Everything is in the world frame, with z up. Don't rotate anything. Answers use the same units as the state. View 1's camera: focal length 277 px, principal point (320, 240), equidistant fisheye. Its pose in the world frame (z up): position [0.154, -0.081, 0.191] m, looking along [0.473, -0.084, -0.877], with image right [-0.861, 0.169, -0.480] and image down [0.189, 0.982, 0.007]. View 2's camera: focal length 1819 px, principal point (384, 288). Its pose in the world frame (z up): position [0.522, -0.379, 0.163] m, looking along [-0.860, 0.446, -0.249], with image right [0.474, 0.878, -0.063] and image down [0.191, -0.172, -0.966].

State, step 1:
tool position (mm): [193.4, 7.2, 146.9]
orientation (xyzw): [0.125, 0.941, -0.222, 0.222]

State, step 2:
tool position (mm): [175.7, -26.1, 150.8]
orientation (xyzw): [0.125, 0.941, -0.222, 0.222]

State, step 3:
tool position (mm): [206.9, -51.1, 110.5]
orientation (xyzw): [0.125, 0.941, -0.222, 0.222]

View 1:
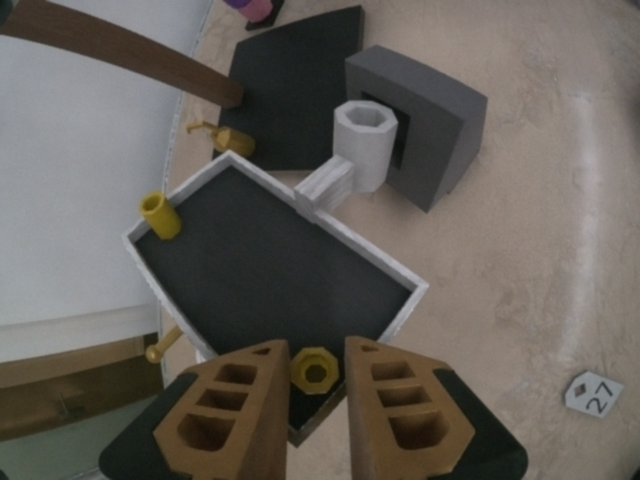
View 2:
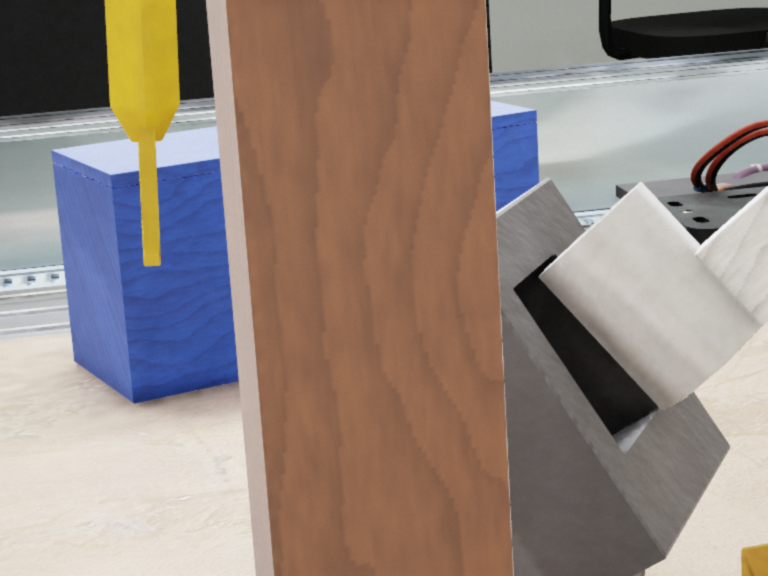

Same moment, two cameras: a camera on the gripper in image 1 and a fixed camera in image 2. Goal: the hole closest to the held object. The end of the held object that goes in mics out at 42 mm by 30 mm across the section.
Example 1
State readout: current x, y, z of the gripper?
[206.9, -51.1, 110.5]
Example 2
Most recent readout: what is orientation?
[0.125, 0.941, -0.222, 0.222]
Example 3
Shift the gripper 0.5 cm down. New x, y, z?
[206.9, -51.1, 105.5]
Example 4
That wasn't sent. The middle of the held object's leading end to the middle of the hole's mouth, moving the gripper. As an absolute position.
[203.8, -53.6, 107.1]
